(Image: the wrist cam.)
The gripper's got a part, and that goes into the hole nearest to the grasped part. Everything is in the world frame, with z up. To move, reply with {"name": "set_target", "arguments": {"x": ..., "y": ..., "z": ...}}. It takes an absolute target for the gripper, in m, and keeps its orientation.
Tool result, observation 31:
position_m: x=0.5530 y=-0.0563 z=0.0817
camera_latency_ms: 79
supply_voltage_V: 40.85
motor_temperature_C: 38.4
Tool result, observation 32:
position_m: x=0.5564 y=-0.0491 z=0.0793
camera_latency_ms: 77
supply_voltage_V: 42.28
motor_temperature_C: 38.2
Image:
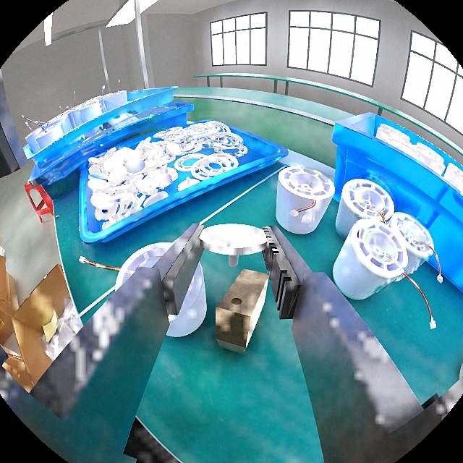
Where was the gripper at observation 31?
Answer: x=0.5530 y=-0.0563 z=0.0817
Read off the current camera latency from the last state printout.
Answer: 77 ms
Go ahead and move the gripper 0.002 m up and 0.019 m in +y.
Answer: {"name": "set_target", "arguments": {"x": 0.5564, "y": -0.0301, "z": 0.0813}}
